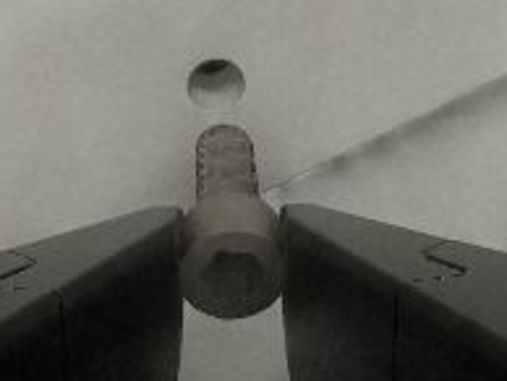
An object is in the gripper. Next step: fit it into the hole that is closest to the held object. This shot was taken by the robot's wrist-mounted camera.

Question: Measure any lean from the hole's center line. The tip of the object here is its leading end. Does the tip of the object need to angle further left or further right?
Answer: Further left

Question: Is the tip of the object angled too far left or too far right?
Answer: Too far right

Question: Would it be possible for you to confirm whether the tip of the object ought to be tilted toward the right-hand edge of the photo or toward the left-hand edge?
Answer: It ought to be tilted toward the left-hand edge.

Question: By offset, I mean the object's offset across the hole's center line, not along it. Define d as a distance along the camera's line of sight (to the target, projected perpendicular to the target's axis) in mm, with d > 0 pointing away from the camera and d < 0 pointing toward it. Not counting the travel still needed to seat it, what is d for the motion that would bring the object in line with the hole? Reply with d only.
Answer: -1.6

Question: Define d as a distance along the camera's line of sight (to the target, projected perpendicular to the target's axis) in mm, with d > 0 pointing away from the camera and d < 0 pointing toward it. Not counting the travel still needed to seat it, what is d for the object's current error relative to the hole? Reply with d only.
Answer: 1.6

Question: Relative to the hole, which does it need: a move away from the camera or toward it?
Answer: toward

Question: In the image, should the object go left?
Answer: No

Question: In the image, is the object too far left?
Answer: Yes
